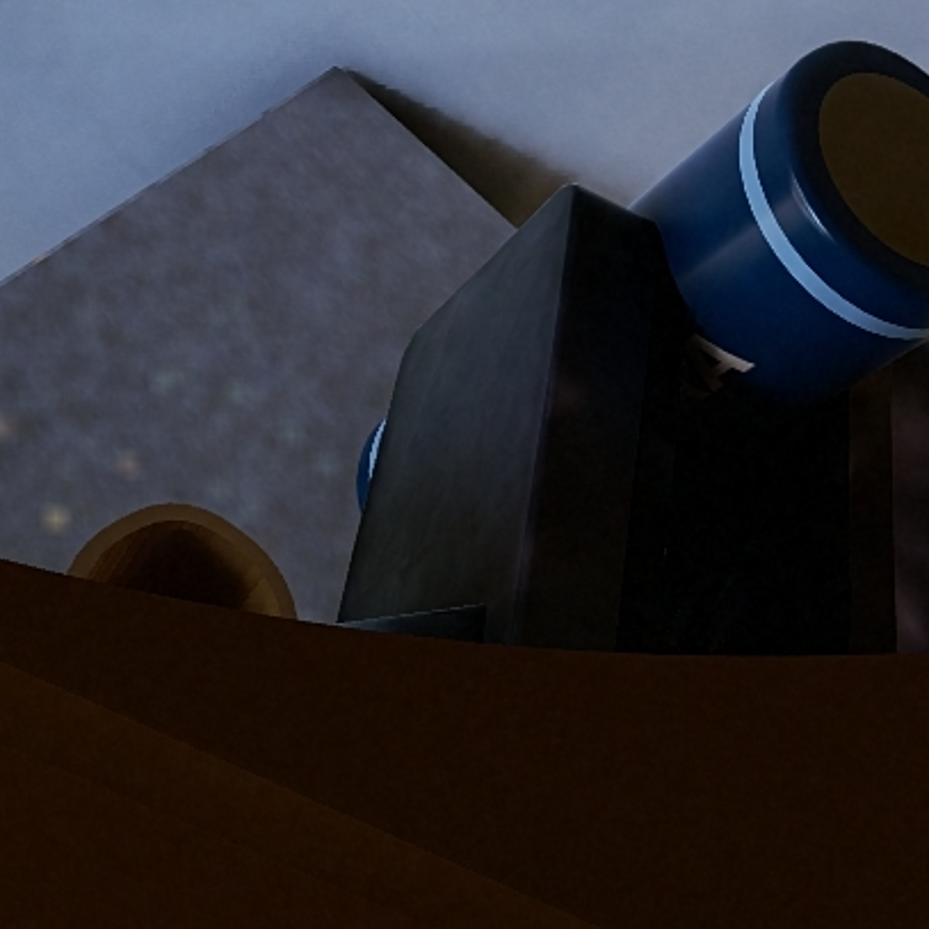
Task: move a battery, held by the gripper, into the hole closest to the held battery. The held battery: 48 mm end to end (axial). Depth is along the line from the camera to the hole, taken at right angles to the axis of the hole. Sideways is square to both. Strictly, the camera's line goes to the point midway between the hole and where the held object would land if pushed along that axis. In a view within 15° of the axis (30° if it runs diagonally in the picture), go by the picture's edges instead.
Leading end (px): [442, 501]
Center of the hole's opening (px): [183, 620]
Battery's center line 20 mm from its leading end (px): [594, 385]
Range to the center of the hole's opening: 14.1 cm
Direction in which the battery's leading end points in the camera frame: [-0.49, 0.49, 0.72]
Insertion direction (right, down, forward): [-0.45, 0.61, 0.65]
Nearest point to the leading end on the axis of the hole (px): [330, 417]
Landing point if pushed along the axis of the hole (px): [277, 691]
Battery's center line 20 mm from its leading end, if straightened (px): [580, 342]
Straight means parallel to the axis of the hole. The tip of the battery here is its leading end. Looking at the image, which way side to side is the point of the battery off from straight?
Left
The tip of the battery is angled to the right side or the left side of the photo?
It is angled to the left side.
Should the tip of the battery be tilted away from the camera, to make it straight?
No
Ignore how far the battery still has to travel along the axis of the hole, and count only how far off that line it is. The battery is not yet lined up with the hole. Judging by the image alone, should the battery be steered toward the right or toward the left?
Toward the left
